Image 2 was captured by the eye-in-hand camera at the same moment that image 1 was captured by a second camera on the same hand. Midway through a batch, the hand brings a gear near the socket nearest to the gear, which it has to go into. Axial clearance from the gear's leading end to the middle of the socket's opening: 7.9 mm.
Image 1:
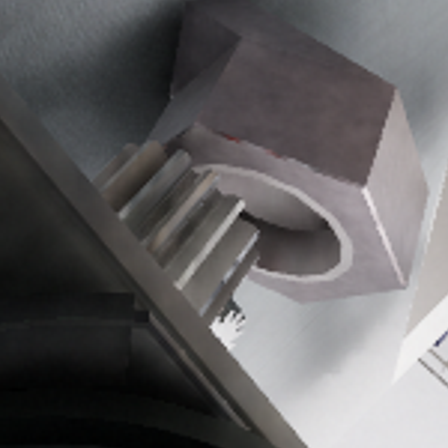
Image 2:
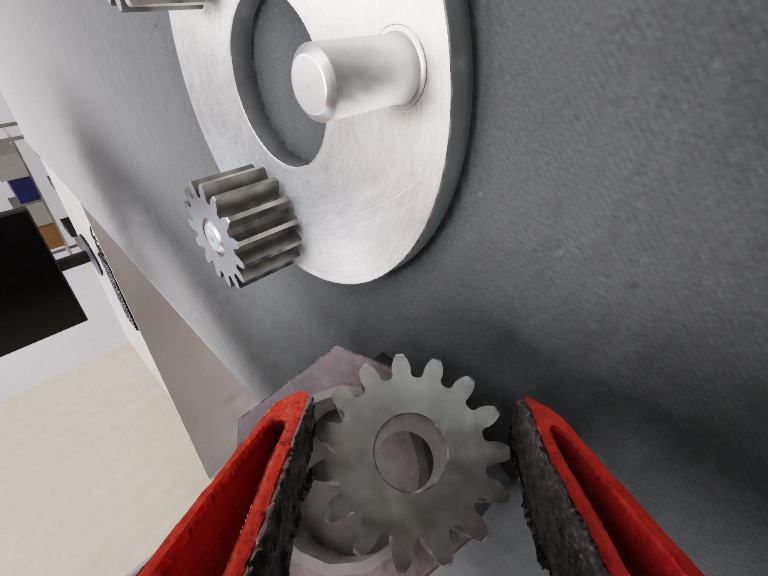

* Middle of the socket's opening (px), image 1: (255, 227)
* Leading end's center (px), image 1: (184, 208)
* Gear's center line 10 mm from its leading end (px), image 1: (160, 236)
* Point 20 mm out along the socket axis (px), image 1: (226, 295)
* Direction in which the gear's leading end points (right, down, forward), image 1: [0.60, -0.57, 0.56]
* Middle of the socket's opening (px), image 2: (341, 472)
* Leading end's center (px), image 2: (404, 461)
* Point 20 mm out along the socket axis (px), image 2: (318, 469)
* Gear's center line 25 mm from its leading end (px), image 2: (410, 451)
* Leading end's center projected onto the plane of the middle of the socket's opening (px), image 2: (408, 463)
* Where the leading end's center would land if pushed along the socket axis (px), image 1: (197, 183)

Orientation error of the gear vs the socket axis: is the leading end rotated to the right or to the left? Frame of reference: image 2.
Left

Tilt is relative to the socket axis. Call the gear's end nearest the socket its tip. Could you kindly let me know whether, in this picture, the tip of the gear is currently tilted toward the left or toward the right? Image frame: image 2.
The tip is tilted toward the left.

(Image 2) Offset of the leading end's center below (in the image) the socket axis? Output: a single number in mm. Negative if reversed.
-2

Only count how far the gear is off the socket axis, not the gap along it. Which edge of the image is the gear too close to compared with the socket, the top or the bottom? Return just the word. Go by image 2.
top

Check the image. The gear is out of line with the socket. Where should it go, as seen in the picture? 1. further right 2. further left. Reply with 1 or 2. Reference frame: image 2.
2

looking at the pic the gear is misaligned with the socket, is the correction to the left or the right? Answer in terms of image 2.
to the left

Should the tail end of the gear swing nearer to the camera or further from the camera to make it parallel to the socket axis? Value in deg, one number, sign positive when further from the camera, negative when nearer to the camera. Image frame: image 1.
+5

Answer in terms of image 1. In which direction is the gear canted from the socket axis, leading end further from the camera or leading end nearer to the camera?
Further
